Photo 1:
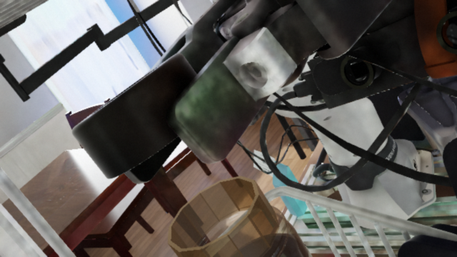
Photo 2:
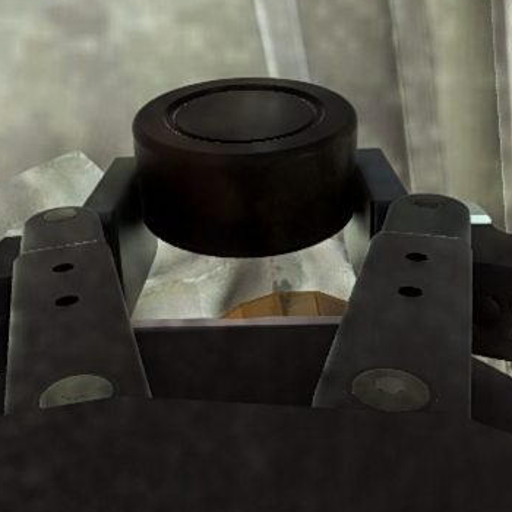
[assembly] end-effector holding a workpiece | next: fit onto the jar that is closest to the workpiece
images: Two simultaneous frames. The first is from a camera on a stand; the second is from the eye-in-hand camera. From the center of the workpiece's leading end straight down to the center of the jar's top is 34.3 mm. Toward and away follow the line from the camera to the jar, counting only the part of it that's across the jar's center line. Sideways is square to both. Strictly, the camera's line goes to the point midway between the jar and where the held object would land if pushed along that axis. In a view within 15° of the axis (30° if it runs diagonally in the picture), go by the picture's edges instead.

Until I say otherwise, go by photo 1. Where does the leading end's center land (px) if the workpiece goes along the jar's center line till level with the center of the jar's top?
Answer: [212, 211]

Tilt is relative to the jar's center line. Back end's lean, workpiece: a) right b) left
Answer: b

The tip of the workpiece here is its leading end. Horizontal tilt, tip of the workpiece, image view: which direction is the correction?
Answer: Left

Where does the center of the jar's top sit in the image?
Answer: [212, 211]

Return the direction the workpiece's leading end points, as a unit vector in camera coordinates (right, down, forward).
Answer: [0.57, 0.80, 0.20]

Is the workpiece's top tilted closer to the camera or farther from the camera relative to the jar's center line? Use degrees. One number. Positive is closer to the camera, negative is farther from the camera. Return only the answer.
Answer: -10.4

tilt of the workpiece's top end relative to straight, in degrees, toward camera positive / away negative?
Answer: -10.4°

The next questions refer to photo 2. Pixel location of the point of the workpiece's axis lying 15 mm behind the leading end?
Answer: [245, 133]

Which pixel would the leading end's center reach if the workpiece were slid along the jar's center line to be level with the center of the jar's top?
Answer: [279, 337]

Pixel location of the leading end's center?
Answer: [247, 201]

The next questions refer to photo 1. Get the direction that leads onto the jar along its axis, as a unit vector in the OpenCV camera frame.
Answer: [0.49, 0.79, 0.37]

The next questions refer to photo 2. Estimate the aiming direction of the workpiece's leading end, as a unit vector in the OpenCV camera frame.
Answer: [0.04, 0.88, 0.48]

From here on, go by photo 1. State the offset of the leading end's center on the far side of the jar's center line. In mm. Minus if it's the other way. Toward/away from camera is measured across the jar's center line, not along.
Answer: 0.0

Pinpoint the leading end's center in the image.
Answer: [161, 137]

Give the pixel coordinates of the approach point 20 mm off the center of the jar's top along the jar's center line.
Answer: [183, 169]

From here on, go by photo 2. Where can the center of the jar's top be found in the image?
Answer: [279, 337]

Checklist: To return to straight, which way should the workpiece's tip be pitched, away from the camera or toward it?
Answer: The tip should be pitched 4.0° toward the camera.

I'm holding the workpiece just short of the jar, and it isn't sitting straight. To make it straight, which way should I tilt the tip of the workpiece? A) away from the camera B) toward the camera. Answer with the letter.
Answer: B

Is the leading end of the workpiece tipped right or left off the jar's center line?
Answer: Left

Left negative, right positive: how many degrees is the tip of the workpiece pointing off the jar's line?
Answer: -9.9°
